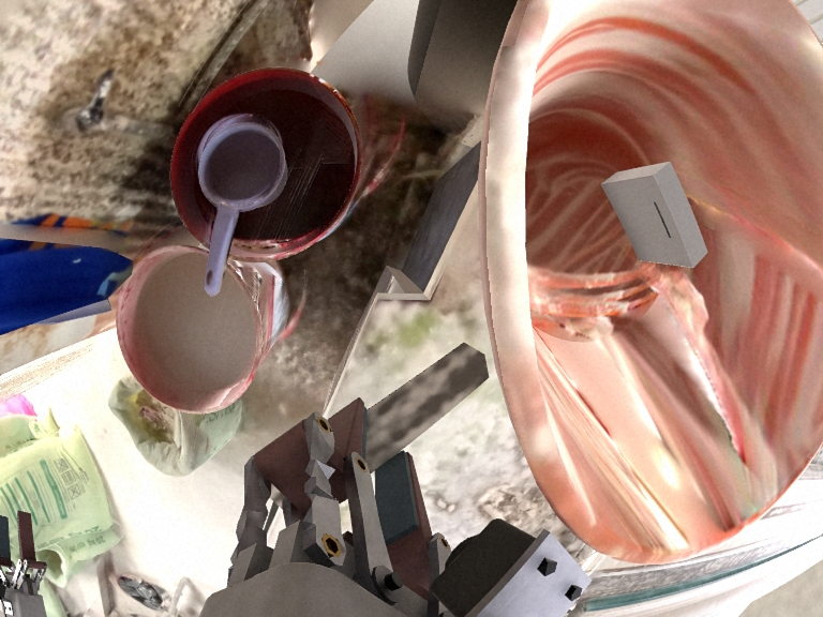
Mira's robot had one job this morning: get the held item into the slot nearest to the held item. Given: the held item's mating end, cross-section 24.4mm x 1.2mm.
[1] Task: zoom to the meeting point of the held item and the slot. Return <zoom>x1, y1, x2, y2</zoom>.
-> <zoom>360, 40, 770, 450</zoom>
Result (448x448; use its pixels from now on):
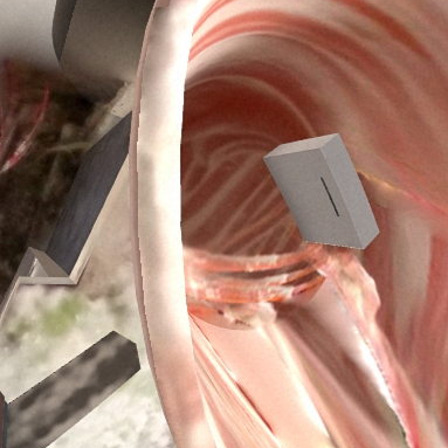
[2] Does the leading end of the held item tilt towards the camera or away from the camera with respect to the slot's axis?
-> away
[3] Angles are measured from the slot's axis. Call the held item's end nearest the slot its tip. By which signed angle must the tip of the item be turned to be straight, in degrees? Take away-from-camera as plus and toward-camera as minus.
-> -5°
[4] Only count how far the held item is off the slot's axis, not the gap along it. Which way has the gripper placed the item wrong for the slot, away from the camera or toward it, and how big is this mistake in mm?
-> Toward the camera, 1.8 mm.
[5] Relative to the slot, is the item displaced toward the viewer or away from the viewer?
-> Toward the viewer
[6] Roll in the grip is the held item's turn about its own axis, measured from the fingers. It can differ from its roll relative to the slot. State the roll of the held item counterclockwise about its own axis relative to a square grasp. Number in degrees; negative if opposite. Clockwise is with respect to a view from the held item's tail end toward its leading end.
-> 0
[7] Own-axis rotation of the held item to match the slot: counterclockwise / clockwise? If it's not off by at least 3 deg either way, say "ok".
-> ok
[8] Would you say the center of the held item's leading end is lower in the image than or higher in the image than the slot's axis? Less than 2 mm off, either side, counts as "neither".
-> higher
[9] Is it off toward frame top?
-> Yes
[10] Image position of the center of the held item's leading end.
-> (135, 343)
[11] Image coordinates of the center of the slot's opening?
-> (330, 197)
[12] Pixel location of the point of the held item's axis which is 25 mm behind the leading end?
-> (93, 376)
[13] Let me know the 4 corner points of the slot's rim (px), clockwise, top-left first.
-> (319, 177), (322, 177), (339, 216), (337, 216)
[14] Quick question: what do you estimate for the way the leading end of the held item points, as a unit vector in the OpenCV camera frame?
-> [0.79, -0.60, 0.07]
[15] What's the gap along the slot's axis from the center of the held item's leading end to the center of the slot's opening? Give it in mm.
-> 137.0 mm
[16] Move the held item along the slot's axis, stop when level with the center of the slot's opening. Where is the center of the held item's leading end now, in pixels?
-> (325, 187)
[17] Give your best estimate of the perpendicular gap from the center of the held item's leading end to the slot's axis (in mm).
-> 6.1
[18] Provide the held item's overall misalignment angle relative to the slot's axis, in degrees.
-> 5
